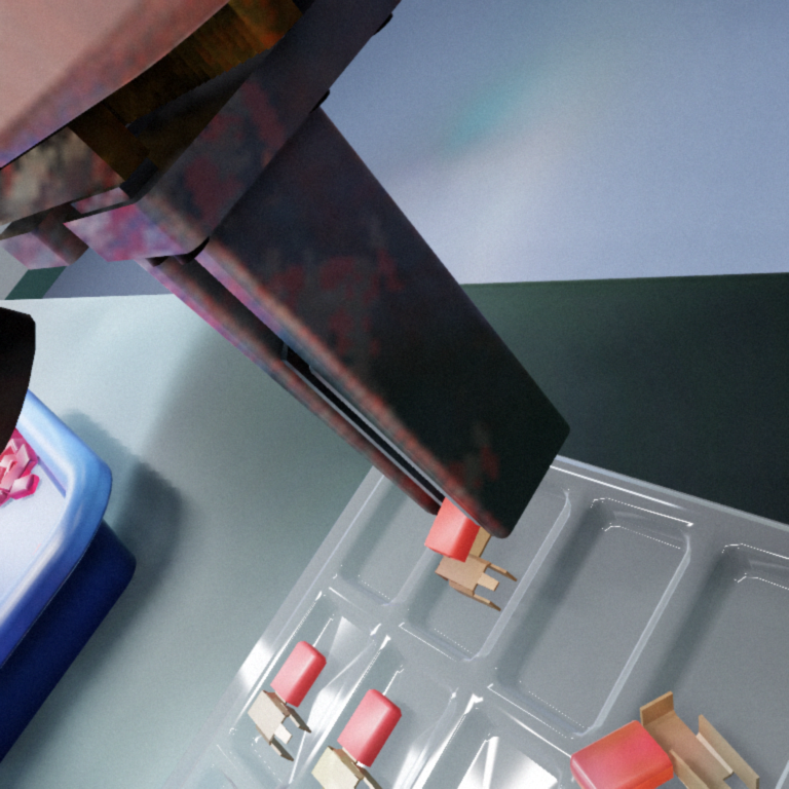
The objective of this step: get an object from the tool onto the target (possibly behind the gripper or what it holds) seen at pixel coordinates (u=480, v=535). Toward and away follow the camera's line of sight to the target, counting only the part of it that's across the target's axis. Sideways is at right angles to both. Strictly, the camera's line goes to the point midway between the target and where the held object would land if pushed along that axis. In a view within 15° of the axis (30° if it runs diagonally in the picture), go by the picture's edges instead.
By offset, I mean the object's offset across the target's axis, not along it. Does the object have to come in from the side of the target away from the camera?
No

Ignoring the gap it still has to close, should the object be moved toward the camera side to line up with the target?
No

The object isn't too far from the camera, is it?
No, it isn't.

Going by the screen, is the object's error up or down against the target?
The error is down on the screen.

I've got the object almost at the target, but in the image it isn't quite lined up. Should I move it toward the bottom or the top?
top

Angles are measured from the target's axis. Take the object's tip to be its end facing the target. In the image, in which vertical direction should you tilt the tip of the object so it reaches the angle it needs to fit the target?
Down

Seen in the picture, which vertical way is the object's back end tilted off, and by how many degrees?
Down, 7°
